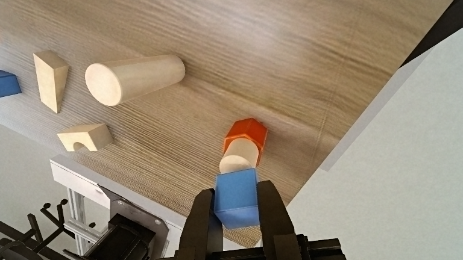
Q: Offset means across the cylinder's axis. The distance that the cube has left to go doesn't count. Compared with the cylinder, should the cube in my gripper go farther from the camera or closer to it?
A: It should go closer to the camera.

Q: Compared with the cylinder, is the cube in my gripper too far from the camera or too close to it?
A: It's too far from the camera.

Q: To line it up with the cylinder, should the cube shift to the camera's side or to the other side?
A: the camera's side

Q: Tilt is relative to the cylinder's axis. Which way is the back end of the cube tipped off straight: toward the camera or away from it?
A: The back end is tipped away from the camera.

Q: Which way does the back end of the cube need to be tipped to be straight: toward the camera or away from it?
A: The back end needs to be tipped toward the camera.

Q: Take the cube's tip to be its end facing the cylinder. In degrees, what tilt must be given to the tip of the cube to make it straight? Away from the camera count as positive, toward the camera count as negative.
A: +10.0°

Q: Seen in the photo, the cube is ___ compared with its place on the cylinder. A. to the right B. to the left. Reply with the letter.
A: A

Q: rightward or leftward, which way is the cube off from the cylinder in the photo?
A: rightward

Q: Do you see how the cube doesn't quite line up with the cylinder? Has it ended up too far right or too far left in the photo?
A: It's ended up too far right.

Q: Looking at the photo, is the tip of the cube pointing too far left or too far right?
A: It's pointing too far left.

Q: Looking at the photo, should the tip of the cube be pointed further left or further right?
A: It should be pointed further right.

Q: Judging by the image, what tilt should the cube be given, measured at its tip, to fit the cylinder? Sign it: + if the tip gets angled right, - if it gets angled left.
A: 18.3°
